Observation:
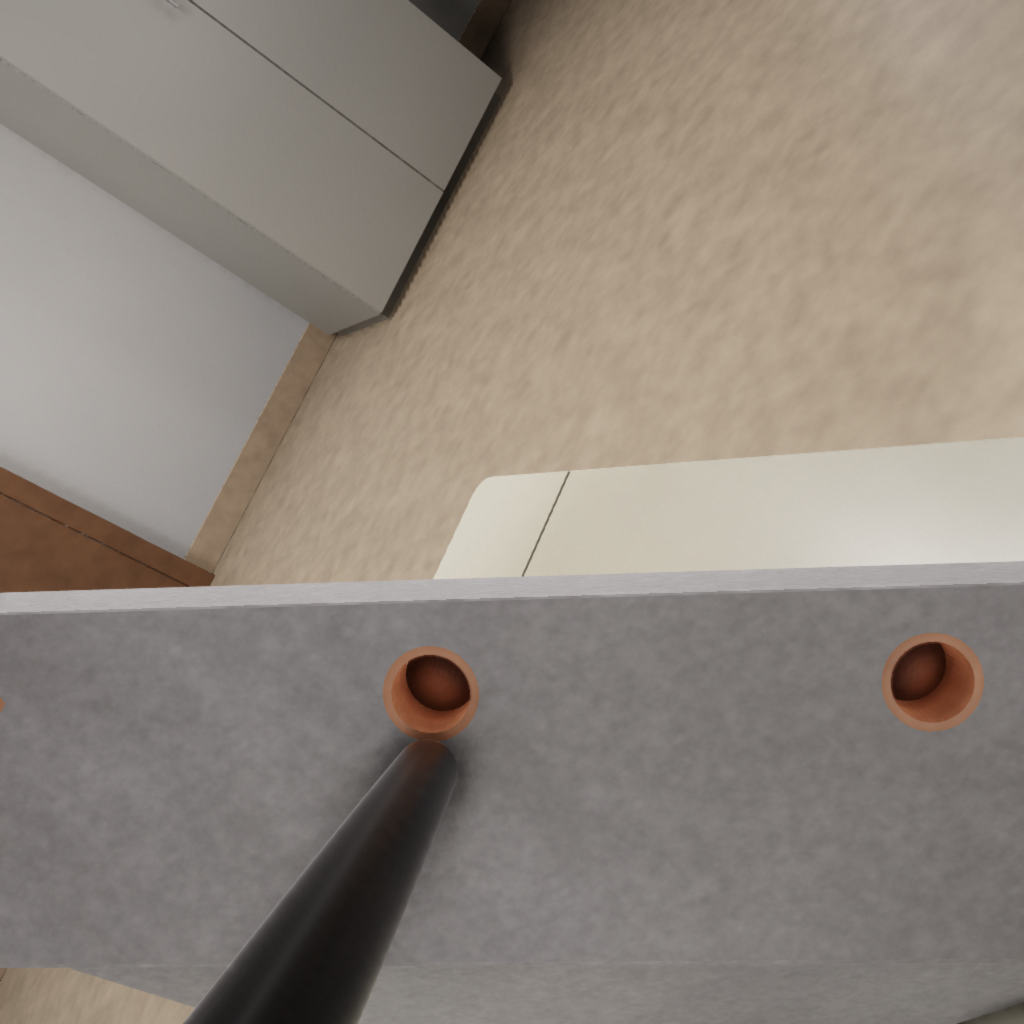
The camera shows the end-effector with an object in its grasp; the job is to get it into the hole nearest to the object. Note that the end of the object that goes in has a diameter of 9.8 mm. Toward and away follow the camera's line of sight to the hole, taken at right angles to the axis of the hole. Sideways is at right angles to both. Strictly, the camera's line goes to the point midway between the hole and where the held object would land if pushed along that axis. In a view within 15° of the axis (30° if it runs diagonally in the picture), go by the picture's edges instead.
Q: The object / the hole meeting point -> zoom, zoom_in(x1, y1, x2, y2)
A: zoom_in(270, 590, 670, 990)
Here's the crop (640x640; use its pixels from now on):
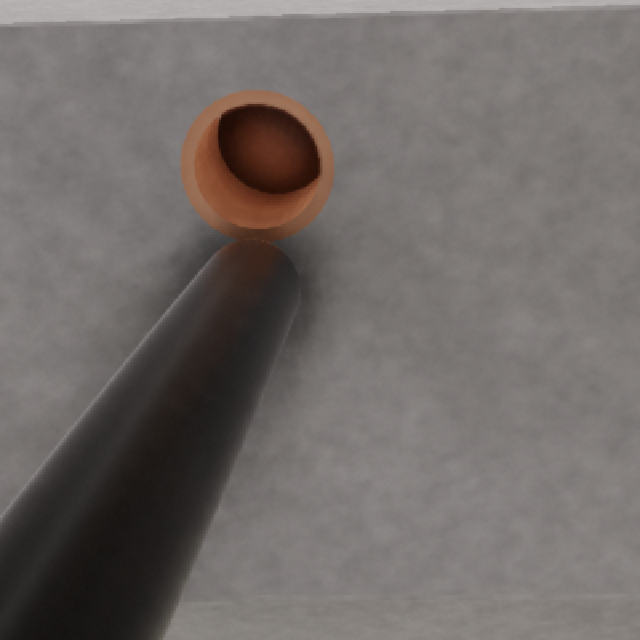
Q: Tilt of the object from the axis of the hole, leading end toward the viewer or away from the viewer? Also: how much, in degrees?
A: 0.1 degrees away
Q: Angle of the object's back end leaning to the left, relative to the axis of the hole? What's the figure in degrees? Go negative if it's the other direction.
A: 1.6
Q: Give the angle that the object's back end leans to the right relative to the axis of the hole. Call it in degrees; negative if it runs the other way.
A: -1.6
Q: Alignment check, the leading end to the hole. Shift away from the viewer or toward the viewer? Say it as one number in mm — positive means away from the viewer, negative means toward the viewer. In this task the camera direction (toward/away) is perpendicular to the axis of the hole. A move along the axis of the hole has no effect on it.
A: -10
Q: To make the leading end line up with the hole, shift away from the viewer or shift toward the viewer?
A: Toward
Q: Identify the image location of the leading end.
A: (253, 284)
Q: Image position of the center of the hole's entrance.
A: (257, 166)
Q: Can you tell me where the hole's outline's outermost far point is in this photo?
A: (227, 221)
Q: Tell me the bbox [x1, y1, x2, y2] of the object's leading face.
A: [204, 235, 302, 333]
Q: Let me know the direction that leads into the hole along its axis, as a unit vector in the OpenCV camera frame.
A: [0.07, -0.07, 0.99]
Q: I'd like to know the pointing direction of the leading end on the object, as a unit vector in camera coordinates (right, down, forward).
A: [0.09, -0.06, 0.99]
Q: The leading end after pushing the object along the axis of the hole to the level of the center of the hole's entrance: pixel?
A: (256, 279)
